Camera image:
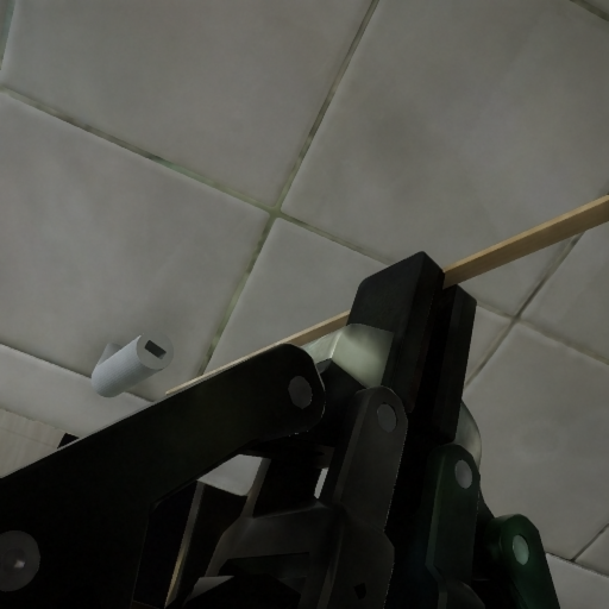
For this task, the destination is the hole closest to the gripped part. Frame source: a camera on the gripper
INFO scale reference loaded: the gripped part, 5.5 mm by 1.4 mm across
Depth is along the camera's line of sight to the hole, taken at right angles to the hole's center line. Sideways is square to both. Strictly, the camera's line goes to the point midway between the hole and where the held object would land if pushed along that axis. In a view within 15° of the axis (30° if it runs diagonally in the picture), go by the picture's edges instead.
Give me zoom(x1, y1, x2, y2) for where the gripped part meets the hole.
zoom(100, 290, 300, 490)
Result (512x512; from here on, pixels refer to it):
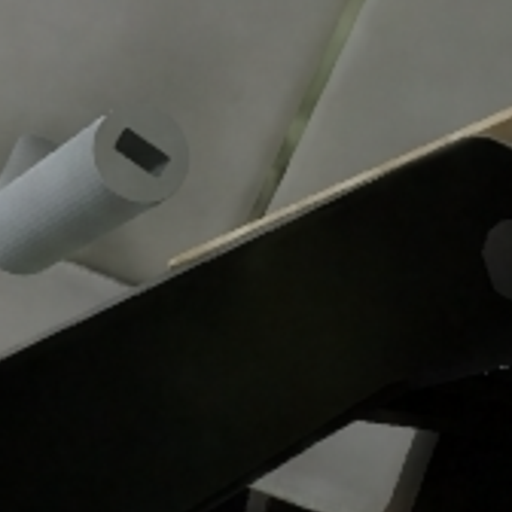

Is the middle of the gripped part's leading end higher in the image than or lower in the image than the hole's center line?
lower

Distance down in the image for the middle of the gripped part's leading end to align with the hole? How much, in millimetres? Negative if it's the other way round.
-17.4

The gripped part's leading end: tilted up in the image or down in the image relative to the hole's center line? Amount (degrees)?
Hard to tell from this view: probably between 26° up and 13° down. I'd look again from closer, or from another side.

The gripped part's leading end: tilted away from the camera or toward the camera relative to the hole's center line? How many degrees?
Can't tell exactly from this view: somewhere between 22° toward and 17° away. I'd look again from closer, or from another side.

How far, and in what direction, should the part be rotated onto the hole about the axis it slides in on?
14 degrees clockwise

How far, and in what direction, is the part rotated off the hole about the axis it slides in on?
14 degrees counterclockwise
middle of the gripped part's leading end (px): (186, 269)
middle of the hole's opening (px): (142, 152)
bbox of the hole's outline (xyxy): [112, 126, 171, 179]
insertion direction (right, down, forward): [-0.56, 0.31, 0.77]
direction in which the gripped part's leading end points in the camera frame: [-0.62, 0.30, 0.72]
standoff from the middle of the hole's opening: 3.3 mm
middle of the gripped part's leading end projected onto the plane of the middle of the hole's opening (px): (176, 274)
